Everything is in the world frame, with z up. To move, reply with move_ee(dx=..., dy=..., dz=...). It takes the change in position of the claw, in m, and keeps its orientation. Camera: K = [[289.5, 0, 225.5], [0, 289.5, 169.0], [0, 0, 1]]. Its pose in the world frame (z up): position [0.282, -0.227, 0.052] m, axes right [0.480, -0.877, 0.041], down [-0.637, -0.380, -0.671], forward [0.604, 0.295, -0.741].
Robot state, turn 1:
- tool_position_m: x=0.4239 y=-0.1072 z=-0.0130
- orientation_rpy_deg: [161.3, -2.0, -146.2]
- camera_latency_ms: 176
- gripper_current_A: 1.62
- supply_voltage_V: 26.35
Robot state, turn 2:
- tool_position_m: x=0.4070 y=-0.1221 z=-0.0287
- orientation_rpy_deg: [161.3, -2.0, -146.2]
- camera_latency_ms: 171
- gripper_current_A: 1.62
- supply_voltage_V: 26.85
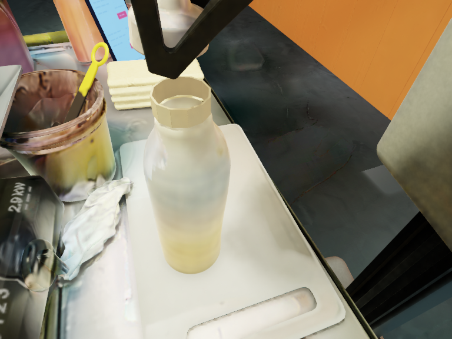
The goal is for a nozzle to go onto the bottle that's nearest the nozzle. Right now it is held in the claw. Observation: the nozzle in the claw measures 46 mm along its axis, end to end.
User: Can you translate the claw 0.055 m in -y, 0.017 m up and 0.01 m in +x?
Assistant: move_ee(dx=0.0100, dy=-0.0550, dz=0.0170)
